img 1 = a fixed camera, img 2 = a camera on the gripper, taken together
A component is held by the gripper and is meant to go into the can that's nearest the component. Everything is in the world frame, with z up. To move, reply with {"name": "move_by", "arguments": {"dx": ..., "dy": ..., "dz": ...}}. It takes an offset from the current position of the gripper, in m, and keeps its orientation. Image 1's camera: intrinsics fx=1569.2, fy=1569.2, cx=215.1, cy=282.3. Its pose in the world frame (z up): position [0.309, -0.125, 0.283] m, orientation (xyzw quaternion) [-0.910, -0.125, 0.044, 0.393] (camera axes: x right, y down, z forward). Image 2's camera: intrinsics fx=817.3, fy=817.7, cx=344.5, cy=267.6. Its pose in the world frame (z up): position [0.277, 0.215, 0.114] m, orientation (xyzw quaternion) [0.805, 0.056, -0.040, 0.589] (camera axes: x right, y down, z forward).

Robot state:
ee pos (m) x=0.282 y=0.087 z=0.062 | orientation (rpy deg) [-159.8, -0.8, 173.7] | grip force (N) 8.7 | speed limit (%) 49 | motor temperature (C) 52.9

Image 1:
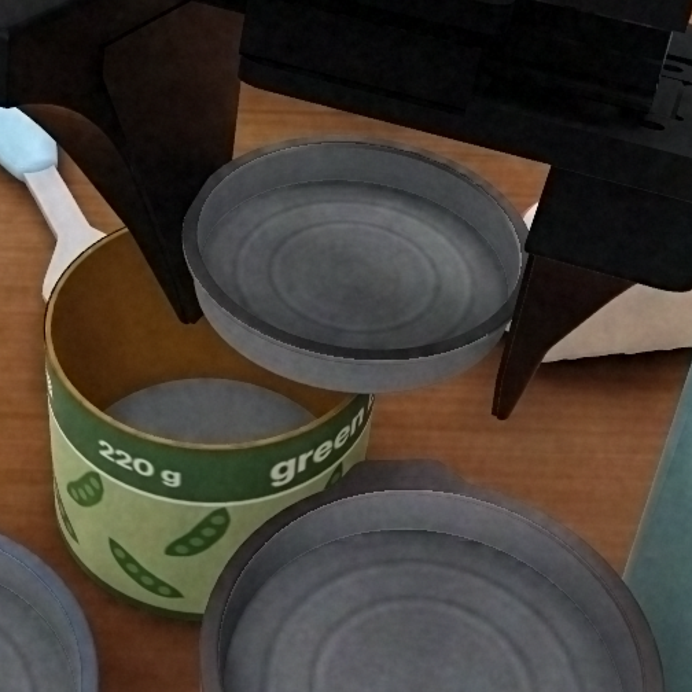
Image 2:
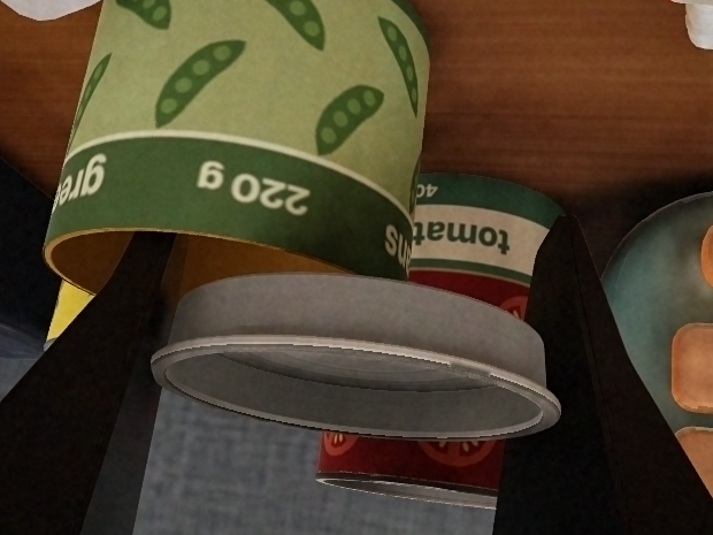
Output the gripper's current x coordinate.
0.282
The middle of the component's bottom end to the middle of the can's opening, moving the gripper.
{"name": "move_by", "arguments": {"dx": -0.024, "dy": -0.010, "dz": -0.007}}
